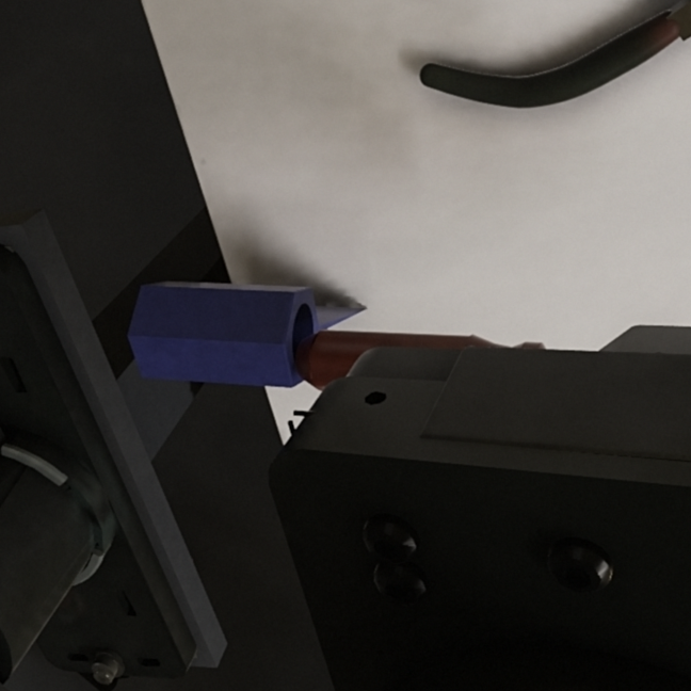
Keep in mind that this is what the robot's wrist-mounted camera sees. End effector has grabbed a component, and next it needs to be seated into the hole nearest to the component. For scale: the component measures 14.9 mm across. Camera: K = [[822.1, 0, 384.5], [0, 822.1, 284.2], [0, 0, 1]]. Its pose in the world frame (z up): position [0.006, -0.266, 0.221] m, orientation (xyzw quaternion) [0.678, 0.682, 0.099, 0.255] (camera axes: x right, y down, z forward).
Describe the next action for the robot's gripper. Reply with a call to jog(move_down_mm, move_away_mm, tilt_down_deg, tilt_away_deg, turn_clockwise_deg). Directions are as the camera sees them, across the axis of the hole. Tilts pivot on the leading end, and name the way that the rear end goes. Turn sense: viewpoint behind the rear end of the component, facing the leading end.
jog(-5.4, 2.8, 1, 11, 0)
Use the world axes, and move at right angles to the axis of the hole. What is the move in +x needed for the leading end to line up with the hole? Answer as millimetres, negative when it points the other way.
-2.9
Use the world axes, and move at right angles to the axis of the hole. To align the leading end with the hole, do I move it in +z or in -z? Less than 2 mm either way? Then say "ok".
-z
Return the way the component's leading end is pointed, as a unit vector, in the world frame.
[0.14, -0.98, -0.15]
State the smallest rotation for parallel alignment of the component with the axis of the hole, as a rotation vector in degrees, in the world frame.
[-9, 0, -7]
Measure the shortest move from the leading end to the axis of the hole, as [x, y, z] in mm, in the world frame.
[-2.9, -0.1, -5.3]
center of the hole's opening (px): (303, 336)
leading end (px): (302, 358)
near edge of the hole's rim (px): (292, 335)
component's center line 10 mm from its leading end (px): (338, 360)
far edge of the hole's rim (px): (313, 337)
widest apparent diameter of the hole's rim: 67 px
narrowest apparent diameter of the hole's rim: 21 px
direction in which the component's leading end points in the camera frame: [-0.92, -0.01, 0.40]
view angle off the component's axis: 61°
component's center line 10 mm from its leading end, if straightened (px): (341, 360)
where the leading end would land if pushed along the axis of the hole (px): (298, 358)
